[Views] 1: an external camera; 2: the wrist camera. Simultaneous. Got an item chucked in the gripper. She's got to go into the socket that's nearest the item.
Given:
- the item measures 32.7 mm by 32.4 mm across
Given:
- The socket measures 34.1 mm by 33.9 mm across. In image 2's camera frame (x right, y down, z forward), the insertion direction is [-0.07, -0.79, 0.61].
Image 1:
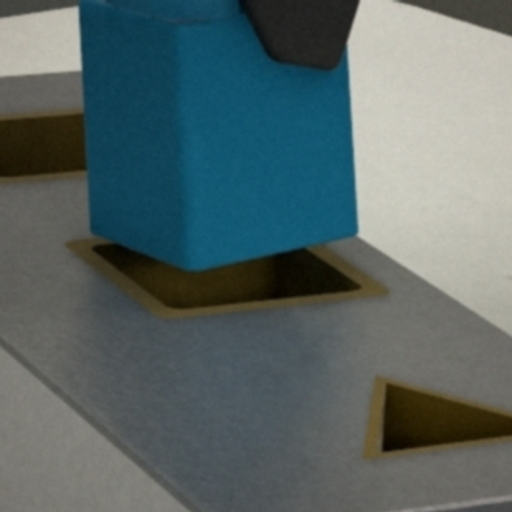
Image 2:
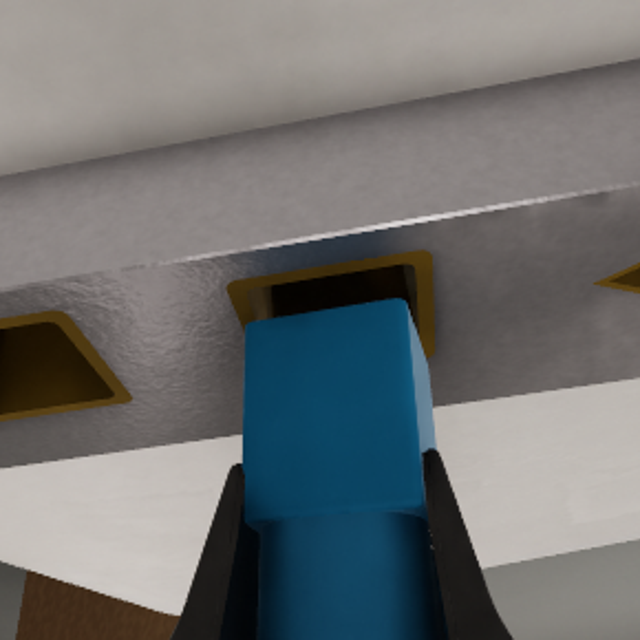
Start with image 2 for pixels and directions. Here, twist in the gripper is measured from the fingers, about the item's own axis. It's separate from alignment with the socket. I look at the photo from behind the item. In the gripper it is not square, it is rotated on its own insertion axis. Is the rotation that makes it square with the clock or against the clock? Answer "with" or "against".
with

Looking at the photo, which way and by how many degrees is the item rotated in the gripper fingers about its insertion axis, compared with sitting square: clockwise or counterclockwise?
counterclockwise, 6°

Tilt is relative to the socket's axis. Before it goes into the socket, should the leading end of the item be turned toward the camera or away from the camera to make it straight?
away

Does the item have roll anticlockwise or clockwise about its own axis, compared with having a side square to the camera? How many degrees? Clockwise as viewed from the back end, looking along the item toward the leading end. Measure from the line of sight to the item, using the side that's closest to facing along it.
Anticlockwise, 13°

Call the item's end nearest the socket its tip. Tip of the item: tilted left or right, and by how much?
Right by 4°

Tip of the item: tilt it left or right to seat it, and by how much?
Left by 4°

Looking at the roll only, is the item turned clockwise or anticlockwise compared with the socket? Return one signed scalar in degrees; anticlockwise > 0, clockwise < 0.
7

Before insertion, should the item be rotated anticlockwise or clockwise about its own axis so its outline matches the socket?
Clockwise
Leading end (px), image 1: (223,233)
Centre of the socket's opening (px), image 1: (225,267)
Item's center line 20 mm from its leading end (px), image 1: (216,112)
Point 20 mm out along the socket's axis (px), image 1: (230,148)
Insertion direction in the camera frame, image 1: [-0.05, 0.94, 0.34]
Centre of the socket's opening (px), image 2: (339,323)
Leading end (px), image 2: (341,346)
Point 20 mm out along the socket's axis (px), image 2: (349,406)
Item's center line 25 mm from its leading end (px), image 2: (346,462)
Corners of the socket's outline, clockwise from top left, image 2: (243,289), (415,262), (420,351), (277,373)
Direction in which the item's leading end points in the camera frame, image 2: [-0.01, -0.84, 0.54]
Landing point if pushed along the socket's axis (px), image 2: (338,324)
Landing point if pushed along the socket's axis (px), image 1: (221,267)

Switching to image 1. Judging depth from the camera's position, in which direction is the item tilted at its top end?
Away from the camera's position
